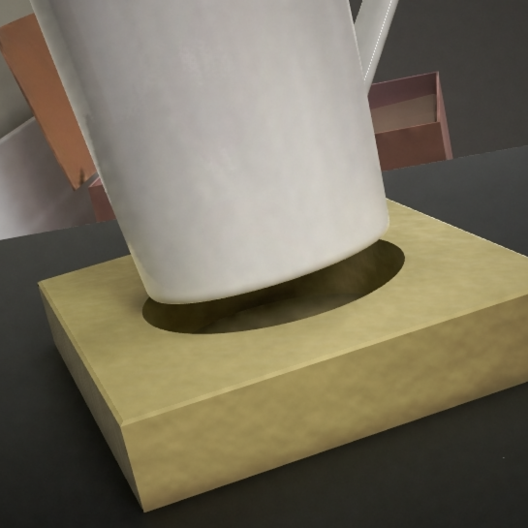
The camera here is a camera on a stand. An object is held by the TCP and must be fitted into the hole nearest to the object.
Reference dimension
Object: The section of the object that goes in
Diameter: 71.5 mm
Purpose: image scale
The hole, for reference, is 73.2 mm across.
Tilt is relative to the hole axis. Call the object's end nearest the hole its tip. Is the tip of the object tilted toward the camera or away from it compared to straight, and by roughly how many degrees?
Toward the camera, 6°
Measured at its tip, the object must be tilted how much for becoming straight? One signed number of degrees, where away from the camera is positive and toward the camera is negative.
+6°
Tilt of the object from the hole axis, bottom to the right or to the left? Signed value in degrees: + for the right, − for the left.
4
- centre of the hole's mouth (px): (272, 281)
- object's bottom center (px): (269, 261)
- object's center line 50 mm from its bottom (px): (215, 83)
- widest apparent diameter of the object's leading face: 250 px
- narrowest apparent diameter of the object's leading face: 47 px
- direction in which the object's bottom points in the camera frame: [0.29, 0.93, 0.22]
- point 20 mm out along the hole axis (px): (256, 211)
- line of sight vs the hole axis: 72°
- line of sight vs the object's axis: 79°
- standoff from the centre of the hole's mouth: 5.4 mm
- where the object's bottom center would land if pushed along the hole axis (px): (273, 279)
